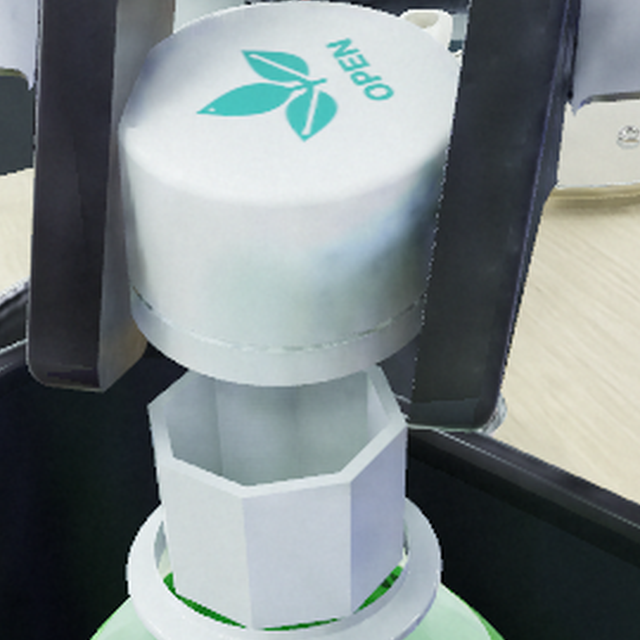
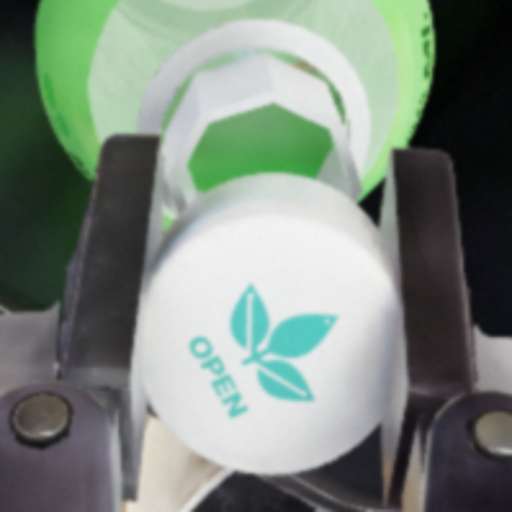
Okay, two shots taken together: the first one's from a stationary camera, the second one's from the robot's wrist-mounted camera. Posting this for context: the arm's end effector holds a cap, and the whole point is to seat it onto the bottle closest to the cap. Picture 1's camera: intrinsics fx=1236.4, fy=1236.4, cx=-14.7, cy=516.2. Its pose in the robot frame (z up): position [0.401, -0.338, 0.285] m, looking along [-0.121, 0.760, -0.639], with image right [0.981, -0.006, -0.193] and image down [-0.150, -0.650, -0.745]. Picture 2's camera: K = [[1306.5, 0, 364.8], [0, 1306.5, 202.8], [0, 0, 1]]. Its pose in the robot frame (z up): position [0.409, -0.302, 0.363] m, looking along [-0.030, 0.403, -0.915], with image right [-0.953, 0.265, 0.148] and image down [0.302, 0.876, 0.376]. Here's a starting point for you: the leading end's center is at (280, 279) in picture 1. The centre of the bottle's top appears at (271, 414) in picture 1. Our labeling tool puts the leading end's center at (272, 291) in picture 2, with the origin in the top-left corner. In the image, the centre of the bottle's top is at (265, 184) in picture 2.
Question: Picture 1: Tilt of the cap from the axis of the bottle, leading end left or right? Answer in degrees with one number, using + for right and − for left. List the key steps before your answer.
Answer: Leading end at (280, 279)
20 mm back along its center line: (285, 97)
If it were straight, that would be at (270, 79)
The difference has a component of 13.6 px right
At about 12.06 px/mm, that's 13.6 / 12.06 = 1.1 mm
Its back end leans asin(1.1 / 20) = 3° that way, so its leading end points left
Answer: -3
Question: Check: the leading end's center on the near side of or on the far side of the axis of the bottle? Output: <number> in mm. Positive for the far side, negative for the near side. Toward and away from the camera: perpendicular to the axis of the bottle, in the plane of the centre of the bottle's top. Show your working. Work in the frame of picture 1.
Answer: Picture 1: leading end at (280, 279), bottle at (271, 414)
Picture 2: leading end at (272, 291), bottle at (265, 184)
Let g be the gap along the axis, d the offset away from picture 1's camera, and s the offset to the right in picture 1
s ≈ 1.4 mm
In picture 1 it looks 13.0 mm out along the axis: 0.8 g + 0.6 d = 13.0
In picture 2 it looks 12.8 mm out along the axis: 0.37 g + 0.93 d - 0.04 s = 12.8
Solving: g = 8.4 mm, d = 10.5 mm
Answer: 10.5
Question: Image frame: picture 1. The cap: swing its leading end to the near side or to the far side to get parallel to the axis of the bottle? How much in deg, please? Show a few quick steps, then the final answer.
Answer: If it were straight, the cap would be seen about 59° from end-on
It's seen about 49° from end-on
Its back end leans 59 - 49 = 10° to the near side, so its leading end points to the far side
Answer: 10 deg to the near side
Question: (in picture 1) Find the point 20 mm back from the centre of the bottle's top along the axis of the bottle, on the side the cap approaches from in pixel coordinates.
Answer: (261, 227)
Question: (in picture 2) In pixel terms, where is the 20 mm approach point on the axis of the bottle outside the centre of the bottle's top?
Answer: (280, 251)
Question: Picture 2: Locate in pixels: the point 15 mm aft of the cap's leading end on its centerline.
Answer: (272, 331)
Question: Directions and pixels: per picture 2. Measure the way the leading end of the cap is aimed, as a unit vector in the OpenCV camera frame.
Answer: [-0.07, -0.23, 0.97]
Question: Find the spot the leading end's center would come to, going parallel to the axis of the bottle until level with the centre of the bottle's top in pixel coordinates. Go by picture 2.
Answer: (267, 262)
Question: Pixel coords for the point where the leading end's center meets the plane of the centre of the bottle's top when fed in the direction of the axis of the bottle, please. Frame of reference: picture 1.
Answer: (283, 351)
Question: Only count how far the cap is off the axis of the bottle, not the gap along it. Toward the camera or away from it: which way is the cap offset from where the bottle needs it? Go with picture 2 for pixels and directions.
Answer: Away
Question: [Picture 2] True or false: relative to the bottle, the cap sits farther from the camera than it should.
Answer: True
